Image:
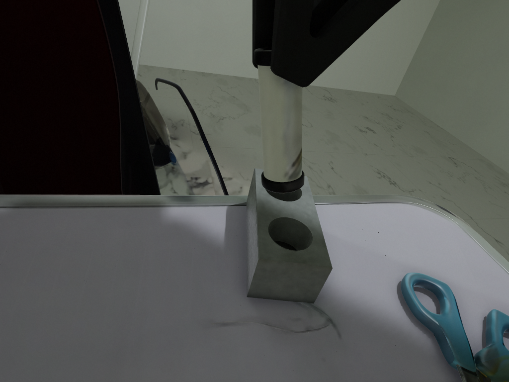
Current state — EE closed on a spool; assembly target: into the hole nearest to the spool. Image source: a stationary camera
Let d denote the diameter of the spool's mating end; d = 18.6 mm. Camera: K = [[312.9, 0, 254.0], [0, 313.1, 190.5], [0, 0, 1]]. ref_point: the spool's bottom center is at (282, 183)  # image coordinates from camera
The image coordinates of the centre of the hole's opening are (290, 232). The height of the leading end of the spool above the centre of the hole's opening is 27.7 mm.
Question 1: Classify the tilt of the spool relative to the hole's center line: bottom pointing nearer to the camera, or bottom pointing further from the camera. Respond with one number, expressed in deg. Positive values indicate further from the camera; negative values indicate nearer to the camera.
-3

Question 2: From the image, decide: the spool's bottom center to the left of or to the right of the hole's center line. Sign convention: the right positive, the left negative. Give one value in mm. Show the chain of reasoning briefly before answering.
Bottom at (282, 183), hole at (290, 232)
Gap along the axis ≈ 27.7 mm
Pushed straight in, it lands at (268, 228)
Its miss has a component of 22.0 px to the left
Scale that way ≈ 2.06 px/mm
Offset = 22.0 / 2.06 = 10.7 mm
Answer: -10.7

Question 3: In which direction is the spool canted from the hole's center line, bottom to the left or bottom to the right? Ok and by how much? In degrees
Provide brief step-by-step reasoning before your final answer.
Bottom at (282, 183)
30 mm back along its center line: (281, 115)
If it were straight, that would be at (302, 120)
The difference has a component of 21.9 px to the left
At about 2.59 px/mm, that's 21.9 / 2.59 = 8.5 mm
Its top leans asin(8.5 / 30) = 16° that way, so its bottom points to the right
Answer: Right, 16°
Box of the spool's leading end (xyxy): [261, 173, 304, 193]
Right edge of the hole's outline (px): (312, 240)
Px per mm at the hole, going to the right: 2.1
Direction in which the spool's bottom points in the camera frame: [0.06, 0.87, 0.49]
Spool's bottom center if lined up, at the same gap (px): (307, 188)
